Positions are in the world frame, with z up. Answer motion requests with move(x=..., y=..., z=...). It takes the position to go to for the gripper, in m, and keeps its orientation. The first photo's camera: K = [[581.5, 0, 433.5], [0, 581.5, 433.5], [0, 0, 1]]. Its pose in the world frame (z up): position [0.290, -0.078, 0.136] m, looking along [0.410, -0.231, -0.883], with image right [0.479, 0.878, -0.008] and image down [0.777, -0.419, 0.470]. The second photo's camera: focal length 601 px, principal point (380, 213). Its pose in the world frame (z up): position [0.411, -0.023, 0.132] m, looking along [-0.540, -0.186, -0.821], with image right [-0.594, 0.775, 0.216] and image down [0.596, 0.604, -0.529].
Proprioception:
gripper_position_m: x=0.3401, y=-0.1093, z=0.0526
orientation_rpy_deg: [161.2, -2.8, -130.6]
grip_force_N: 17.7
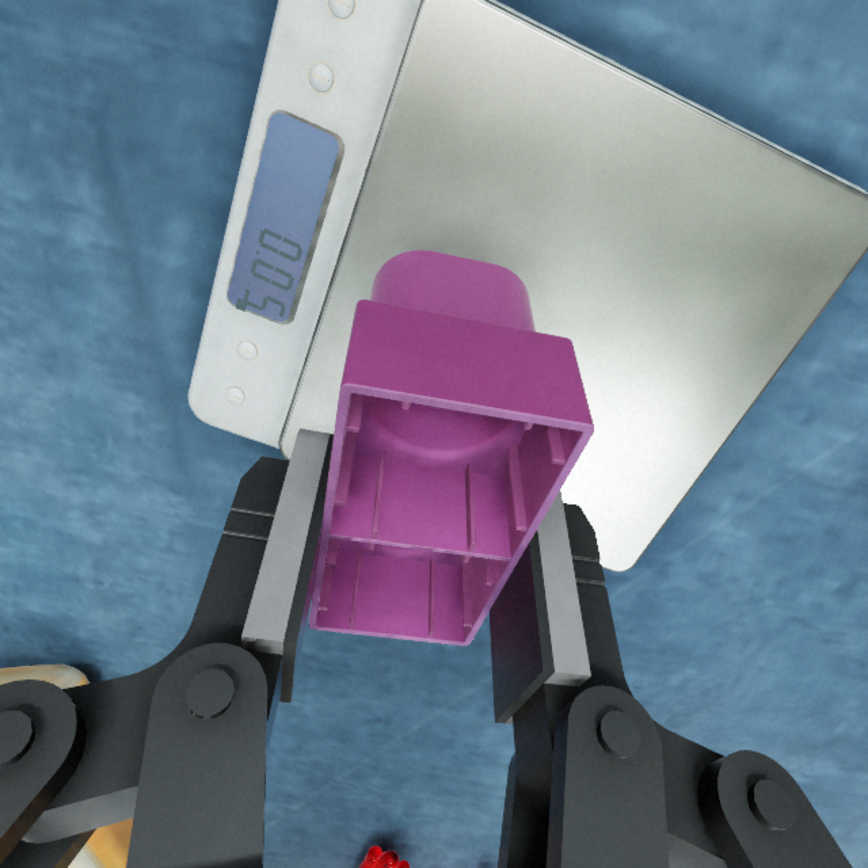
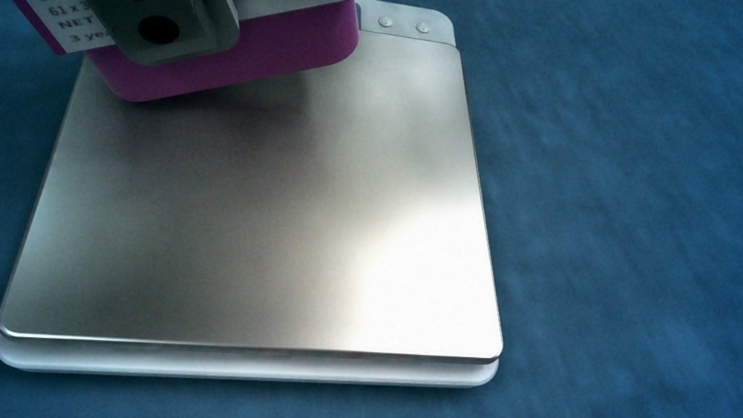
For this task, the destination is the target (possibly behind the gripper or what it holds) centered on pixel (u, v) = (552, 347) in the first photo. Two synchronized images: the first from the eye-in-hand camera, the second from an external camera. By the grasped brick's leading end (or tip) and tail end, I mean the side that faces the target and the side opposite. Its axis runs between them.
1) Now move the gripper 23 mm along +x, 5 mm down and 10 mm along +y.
move(x=0.3631, y=-0.0993, z=0.0476)
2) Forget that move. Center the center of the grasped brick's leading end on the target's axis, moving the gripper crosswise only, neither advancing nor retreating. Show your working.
Now at x=0.3401, y=-0.1093, z=0.0526
Move by x=0.0089, y=0.0258, z=0.0000
x: 0.3401 + 0.0089 = 0.3490
y: -0.1093 + 0.0258 = -0.0835
z: 0.0526 + 0.0000 = 0.0526
=> move(x=0.3490, y=-0.0835, z=0.0526)
